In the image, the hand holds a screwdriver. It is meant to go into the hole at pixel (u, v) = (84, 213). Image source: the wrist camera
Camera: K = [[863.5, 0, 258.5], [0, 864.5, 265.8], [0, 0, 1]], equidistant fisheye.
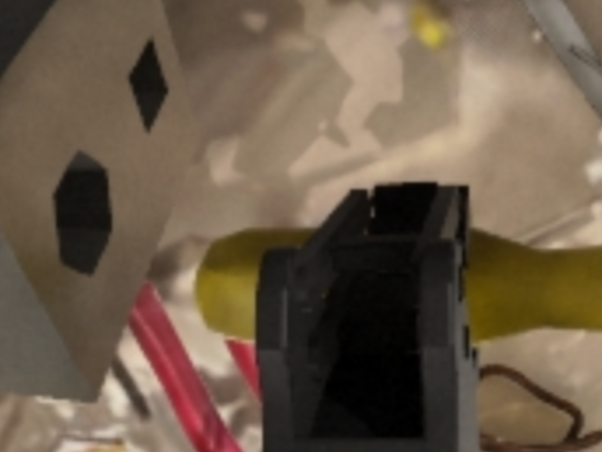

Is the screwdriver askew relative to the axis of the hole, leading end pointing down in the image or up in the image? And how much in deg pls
3° down

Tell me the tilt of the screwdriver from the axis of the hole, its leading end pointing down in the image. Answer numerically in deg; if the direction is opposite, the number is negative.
3

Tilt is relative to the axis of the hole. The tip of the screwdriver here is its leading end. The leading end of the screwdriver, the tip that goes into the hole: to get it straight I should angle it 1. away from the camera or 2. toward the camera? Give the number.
2

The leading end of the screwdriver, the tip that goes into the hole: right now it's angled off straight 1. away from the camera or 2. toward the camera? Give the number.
1

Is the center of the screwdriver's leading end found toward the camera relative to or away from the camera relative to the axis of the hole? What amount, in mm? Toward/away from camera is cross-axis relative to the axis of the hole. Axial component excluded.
19.2 mm away

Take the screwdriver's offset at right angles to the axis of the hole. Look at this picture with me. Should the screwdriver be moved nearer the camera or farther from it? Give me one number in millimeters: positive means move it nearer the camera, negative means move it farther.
+19.2 mm
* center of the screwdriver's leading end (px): [204, 288]
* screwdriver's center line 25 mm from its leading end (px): [310, 289]
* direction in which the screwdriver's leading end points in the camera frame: [-0.94, 0.00, 0.35]
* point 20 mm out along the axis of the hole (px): [171, 216]
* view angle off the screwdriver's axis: 66°
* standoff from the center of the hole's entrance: 20.9 mm
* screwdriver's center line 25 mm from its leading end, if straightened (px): [312, 294]
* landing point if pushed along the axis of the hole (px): [120, 283]
